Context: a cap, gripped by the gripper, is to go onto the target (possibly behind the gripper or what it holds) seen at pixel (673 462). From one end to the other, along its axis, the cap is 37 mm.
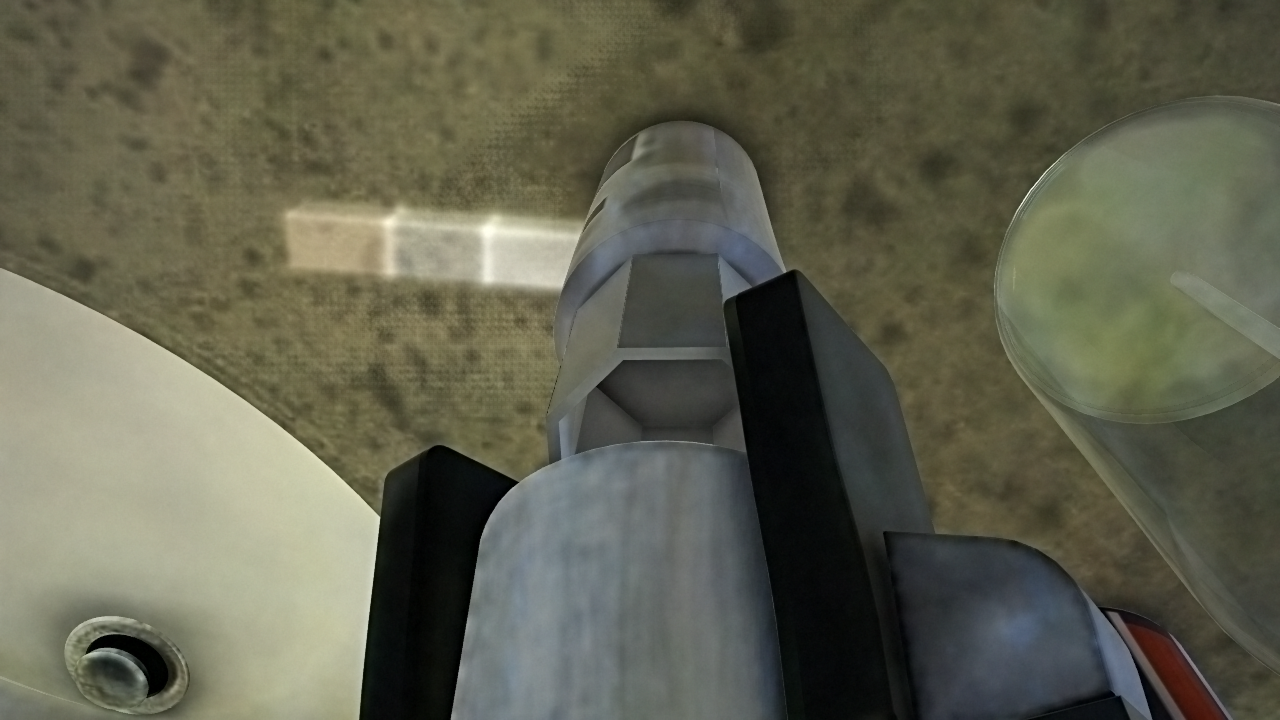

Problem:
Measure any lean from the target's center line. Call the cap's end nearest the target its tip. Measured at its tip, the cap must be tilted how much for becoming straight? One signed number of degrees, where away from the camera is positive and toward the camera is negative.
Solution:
+20.5°
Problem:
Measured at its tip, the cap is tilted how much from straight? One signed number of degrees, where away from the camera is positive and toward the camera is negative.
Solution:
-20.5°
